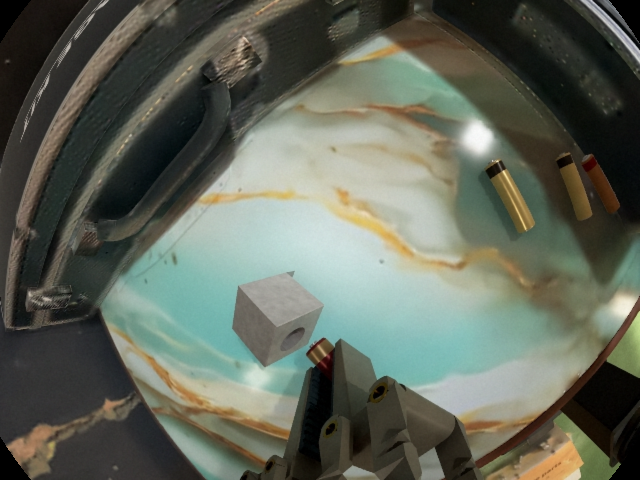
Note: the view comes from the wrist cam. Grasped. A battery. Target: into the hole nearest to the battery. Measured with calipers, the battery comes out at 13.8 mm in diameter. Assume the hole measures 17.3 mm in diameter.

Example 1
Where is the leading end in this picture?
[312, 343]

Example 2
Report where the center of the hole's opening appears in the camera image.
[292, 339]

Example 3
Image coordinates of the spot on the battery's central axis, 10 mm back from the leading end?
[326, 357]

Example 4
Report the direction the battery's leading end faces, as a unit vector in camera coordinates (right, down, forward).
[-0.69, -0.63, 0.35]

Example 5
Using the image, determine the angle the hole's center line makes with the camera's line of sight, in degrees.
68

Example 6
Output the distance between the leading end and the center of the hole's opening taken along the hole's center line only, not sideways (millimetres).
9.8

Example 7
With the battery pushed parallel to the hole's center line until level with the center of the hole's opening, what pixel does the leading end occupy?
[300, 331]

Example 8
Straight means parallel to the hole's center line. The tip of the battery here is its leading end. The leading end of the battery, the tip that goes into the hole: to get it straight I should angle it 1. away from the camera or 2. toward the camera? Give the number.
1
